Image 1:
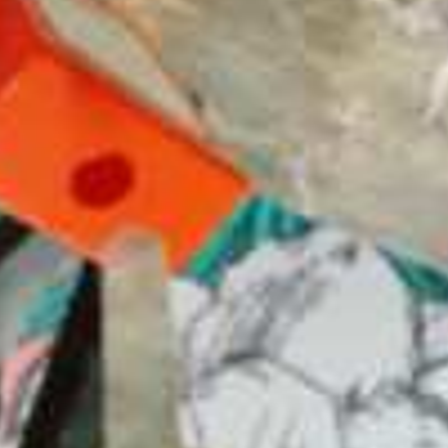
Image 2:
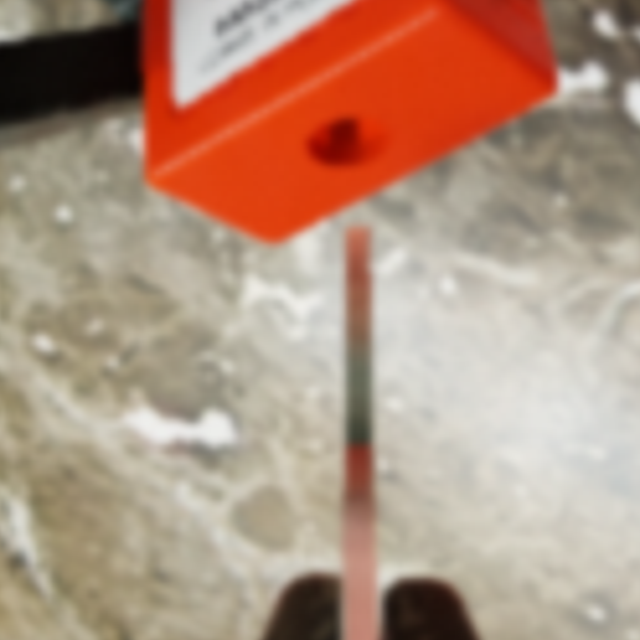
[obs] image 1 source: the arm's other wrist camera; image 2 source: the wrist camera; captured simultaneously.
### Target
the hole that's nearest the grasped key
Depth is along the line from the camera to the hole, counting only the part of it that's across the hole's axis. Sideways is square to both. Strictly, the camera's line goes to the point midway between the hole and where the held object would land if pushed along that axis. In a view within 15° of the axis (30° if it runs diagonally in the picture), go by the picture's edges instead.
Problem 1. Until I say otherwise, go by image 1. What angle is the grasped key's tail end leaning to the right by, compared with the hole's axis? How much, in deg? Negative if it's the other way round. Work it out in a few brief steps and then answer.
Leading end at (132, 231)
20 mm back along its center line: (140, 378)
If it were straight, that would be at (197, 353)
The difference has a component of 62.4 px to the left
At about 10.06 px/mm, that's 62.4 / 10.06 = 6.2 mm
Its tail end leans asin(6.2 / 20) = 18° that way, so its leading end points to the right
=> -18
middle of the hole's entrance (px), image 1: (102, 180)
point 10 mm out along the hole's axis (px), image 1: (128, 230)
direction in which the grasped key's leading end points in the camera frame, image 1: [-0.01, -0.57, 0.82]
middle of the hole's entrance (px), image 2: (348, 142)
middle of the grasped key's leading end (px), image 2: (358, 235)
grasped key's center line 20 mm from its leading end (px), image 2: (359, 398)
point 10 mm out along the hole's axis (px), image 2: (359, 230)
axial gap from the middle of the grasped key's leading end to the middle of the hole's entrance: 10.3 mm
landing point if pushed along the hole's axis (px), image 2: (347, 145)
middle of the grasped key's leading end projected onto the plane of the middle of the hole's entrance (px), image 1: (105, 180)
